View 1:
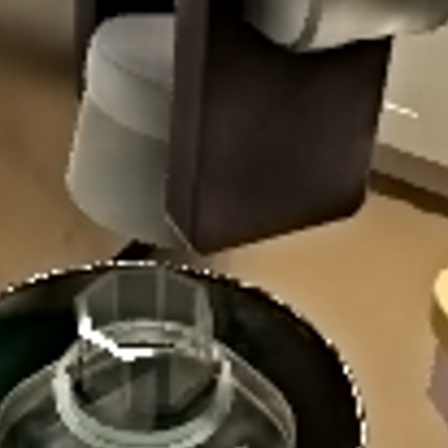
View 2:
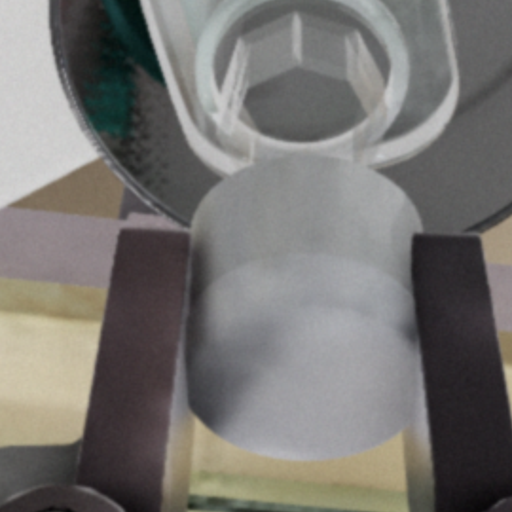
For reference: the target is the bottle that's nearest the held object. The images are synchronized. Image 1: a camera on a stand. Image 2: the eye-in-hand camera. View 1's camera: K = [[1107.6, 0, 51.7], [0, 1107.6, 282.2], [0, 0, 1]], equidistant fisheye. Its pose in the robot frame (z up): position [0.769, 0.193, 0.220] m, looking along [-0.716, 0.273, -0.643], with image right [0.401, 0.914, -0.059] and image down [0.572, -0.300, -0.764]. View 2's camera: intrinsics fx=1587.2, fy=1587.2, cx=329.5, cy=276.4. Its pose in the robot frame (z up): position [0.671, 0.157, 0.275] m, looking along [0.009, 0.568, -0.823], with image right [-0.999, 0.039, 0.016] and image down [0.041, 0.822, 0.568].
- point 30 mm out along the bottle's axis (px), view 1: (141, 105)
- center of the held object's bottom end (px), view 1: (162, 194)
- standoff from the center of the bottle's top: 17 mm
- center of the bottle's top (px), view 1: (143, 309)
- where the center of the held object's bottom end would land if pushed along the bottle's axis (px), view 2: (306, 154)
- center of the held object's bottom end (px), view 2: (306, 238)
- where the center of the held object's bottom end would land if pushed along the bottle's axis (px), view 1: (162, 301)
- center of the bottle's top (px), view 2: (302, 131)

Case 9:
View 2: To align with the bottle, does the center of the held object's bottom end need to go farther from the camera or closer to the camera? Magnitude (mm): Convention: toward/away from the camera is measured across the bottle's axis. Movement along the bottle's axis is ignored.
3 mm closer

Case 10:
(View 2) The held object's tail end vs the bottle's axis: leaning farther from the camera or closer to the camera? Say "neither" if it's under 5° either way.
farther

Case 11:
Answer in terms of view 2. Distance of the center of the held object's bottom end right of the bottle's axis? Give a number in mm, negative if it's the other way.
0

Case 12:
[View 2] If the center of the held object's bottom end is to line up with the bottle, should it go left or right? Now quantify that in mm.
0 mm
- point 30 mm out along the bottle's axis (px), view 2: (302, 292)

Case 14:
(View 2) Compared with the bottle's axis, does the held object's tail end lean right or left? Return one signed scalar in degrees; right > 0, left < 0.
0

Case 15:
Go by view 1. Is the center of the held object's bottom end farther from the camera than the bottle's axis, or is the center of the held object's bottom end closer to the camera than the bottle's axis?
farther

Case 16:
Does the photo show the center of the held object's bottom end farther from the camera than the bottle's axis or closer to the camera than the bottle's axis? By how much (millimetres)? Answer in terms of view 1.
2 mm farther

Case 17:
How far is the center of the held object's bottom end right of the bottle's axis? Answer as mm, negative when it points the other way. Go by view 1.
2

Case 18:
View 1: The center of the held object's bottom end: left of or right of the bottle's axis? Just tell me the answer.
right
